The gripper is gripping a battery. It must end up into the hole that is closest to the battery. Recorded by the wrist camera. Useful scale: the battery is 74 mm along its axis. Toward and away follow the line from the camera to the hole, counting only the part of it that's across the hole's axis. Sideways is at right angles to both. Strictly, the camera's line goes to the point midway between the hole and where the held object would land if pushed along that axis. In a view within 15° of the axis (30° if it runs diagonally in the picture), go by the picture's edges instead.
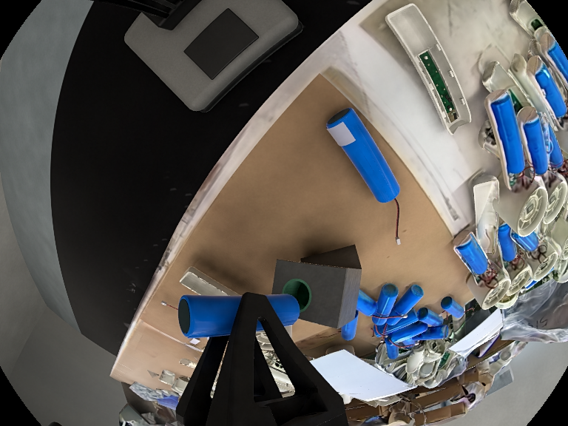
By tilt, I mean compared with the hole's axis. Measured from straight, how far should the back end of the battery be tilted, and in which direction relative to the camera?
11°, toward the camera
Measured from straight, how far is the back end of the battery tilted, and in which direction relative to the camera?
11°, away from the camera
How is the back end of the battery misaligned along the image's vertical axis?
Tilted up
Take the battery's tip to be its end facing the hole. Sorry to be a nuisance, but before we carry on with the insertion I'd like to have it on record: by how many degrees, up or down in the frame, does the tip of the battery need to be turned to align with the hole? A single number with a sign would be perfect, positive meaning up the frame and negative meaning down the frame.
+2°
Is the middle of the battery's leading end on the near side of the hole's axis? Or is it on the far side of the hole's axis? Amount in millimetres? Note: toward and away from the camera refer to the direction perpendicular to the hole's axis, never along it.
4.9 mm to the near side
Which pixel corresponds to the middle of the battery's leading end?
(288, 309)
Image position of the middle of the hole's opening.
(296, 295)
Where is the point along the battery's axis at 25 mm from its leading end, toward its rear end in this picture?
(260, 312)
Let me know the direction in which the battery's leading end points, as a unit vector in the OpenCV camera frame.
[0.72, 0.21, 0.67]
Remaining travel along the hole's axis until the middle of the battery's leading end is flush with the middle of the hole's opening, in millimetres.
20.5 mm
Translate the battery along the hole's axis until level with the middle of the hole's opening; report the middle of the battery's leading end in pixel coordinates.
(303, 306)
